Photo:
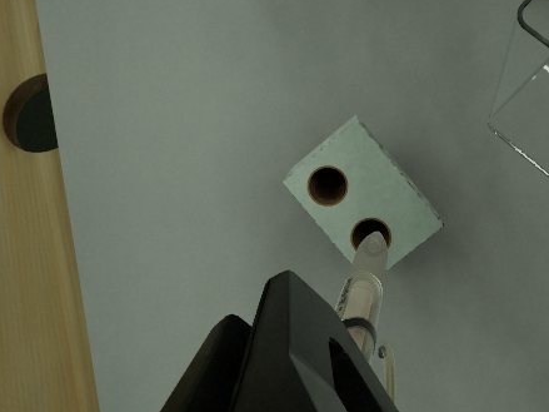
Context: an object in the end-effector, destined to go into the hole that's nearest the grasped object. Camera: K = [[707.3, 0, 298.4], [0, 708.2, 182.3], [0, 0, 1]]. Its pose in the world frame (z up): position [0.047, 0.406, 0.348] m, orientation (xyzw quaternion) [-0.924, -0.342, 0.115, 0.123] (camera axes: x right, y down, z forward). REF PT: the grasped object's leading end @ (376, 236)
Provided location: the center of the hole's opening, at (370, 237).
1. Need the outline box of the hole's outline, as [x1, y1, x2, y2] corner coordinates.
[352, 219, 389, 255]
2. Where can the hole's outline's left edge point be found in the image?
(352, 237)
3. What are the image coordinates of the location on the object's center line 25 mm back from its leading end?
(371, 256)
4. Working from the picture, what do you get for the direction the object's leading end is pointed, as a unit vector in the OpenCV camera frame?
[0.17, -0.18, 0.97]
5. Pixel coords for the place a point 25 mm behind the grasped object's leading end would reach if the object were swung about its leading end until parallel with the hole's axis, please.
(379, 253)
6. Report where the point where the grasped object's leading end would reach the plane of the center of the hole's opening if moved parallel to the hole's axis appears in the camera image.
(374, 219)
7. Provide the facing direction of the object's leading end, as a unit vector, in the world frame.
[-0.27, 0.39, -0.88]
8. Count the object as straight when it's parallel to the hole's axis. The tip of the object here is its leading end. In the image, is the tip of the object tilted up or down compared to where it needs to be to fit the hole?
up
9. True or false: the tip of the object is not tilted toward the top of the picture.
False
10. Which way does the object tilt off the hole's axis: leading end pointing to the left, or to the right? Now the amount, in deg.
right, 6°
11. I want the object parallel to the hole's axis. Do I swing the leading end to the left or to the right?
left
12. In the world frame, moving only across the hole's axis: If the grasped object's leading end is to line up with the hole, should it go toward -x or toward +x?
+x
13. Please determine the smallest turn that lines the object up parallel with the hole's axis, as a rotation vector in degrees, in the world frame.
[-5, 2, 3]
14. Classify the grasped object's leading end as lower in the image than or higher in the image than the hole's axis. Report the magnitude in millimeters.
higher, 7.0 mm
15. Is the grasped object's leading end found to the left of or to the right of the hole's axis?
right
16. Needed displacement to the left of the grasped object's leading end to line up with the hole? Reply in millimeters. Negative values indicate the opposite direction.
+1.2
